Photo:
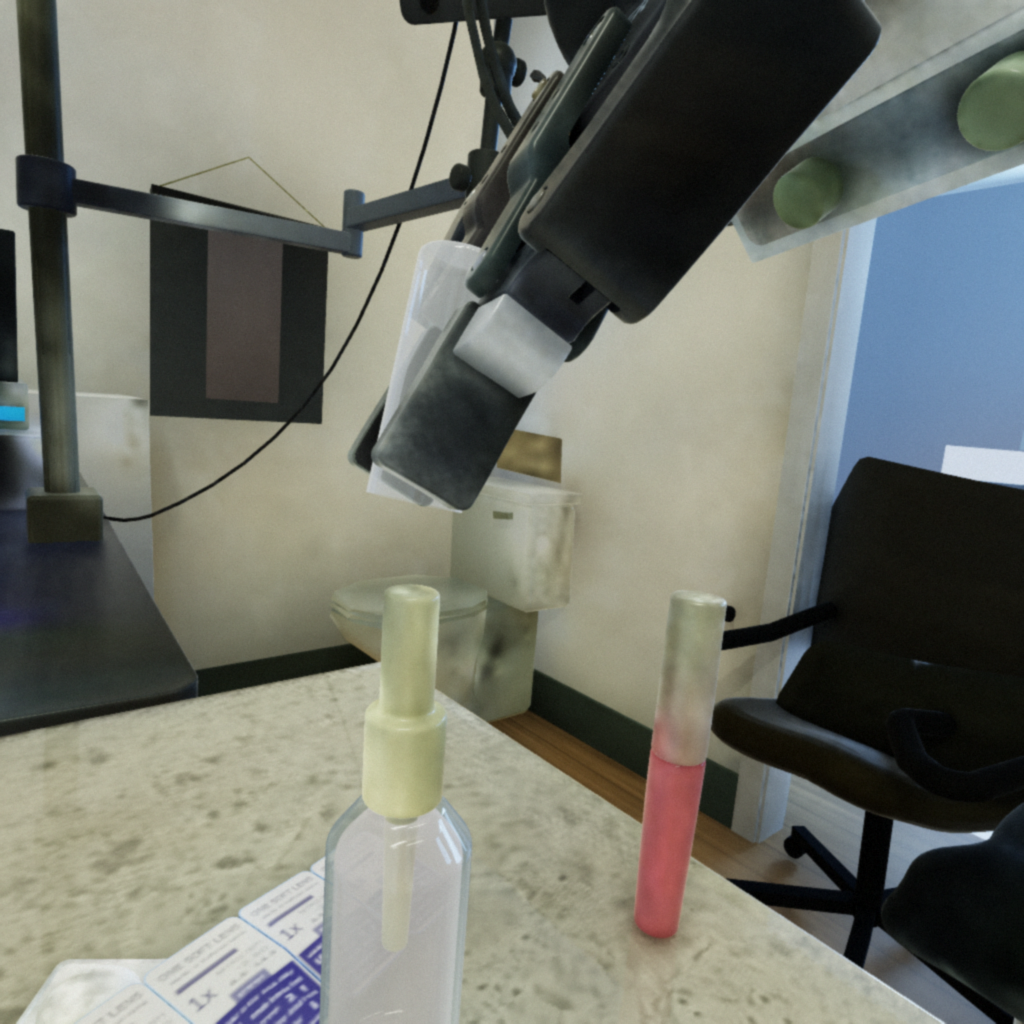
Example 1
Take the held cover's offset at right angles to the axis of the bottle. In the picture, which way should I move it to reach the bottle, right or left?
right

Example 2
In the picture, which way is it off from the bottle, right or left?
left

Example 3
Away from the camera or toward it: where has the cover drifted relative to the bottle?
Away from it

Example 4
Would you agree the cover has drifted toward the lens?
No

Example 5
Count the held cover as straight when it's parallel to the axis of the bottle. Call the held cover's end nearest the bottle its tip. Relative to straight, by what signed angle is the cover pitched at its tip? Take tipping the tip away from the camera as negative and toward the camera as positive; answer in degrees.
+7.1°

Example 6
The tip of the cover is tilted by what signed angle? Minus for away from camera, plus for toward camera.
+7.1°

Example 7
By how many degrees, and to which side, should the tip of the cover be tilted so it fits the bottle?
9.1° to the right
